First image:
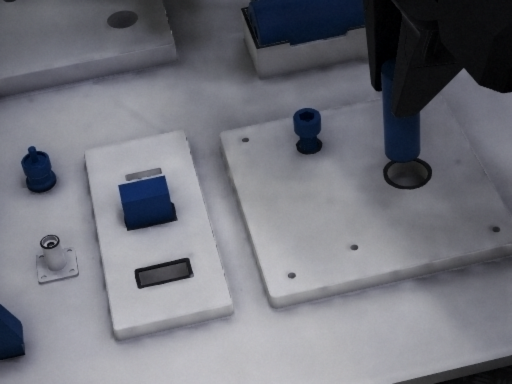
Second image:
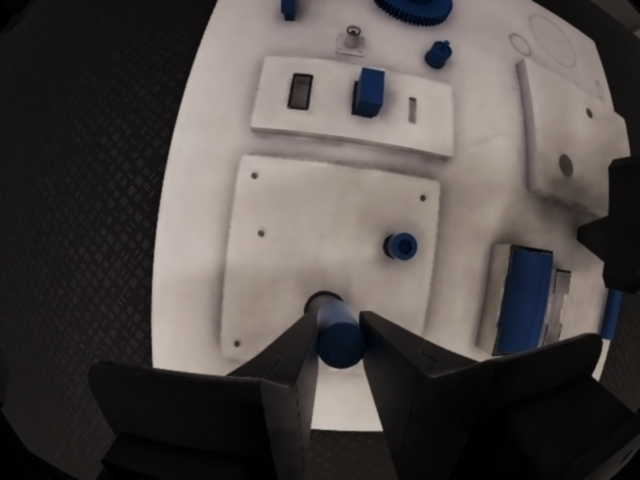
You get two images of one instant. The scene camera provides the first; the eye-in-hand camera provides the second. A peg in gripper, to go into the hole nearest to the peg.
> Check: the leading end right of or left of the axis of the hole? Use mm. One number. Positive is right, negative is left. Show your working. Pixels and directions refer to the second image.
Leading end at (334, 315), hole at (325, 312)
Gap along the axis ≈ 10.2 mm
Pushed straight in, it lands at (332, 310)
Its miss has a component of 7.4 px right
Scale that way ≈ 1.94 px/mm
Offset = 7.4 / 1.94 = 3.8 mm
Answer: 3.8
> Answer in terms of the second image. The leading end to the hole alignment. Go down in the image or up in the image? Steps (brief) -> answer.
Leading end at (334, 315), hole at (325, 312)
Gap along the axis ≈ 10.2 mm
Pushed straight in, it lands at (332, 310)
Its miss has a component of 1.6 px up in the image
Scale that way ≈ 1.87 px/mm
Offset = 1.6 / 1.87 = 0.9 mm
Answer: down
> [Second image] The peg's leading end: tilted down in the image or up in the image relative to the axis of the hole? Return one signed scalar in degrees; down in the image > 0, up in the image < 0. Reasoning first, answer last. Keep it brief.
Leading end at (334, 315)
30 mm back along its center line: (338, 331)
If it were straight, that would be at (340, 335)
The difference has a component of 3.7 px up in the image
At about 2.46 px/mm, that's 3.7 / 2.46 = 1.5 mm
Its rear end leans asin(1.5 / 30) = 3° that way, so its leading end points down in the image
Answer: 3
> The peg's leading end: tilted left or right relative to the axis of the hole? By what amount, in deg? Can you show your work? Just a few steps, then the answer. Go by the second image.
Leading end at (334, 315)
30 mm back along its center line: (338, 331)
If it were straight, that would be at (340, 335)
The difference has a component of 2.4 px left
At about 2.62 px/mm, that's 2.4 / 2.62 = 0.9 mm
Its rear end leans asin(0.9 / 30) = 2° that way, so its leading end points right
Answer: right, 2 degrees
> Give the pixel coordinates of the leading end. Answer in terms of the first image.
(402, 151)
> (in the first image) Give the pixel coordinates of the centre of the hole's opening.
(407, 172)
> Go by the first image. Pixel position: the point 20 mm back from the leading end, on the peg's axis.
(401, 118)
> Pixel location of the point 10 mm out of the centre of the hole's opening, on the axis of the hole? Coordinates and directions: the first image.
(407, 156)
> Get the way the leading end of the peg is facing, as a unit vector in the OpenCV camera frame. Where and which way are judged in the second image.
[0.00, 0.05, 1.00]
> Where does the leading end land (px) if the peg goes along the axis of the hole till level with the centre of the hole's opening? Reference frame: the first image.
(402, 167)
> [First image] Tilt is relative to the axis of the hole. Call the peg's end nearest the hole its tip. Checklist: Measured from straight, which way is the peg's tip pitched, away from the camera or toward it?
The tip is pitched 3° away from the camera.
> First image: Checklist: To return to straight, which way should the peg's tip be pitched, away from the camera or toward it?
The tip should be pitched 3° toward the camera.
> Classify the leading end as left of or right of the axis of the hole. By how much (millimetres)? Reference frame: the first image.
left, 2.4 mm
